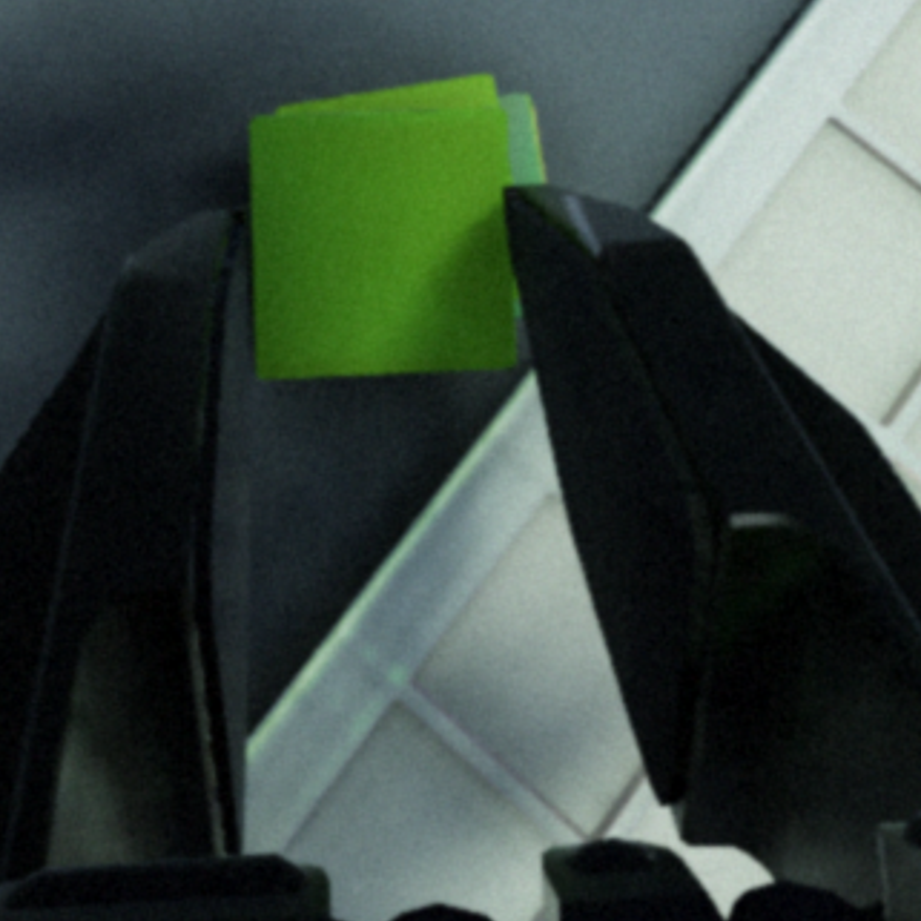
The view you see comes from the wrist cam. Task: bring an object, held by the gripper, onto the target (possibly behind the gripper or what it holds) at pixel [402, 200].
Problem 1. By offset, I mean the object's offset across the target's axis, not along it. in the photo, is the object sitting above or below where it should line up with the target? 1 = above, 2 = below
2

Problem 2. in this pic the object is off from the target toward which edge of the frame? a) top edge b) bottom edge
b

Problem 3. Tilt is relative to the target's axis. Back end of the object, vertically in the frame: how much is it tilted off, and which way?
9°, down

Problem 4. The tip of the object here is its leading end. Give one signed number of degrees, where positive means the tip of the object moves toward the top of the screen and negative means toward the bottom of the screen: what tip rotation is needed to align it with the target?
-9

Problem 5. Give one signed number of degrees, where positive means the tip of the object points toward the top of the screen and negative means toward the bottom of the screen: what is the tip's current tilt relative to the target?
9

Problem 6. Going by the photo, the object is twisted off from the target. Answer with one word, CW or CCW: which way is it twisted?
CW

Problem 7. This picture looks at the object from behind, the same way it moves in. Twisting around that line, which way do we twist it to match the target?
Counterclockwise.

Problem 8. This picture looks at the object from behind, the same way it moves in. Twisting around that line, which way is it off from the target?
Clockwise.

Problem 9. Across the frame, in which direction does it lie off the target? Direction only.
left

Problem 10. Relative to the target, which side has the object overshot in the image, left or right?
Left

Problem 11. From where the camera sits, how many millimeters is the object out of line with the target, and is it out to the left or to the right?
3.1 mm, to the left
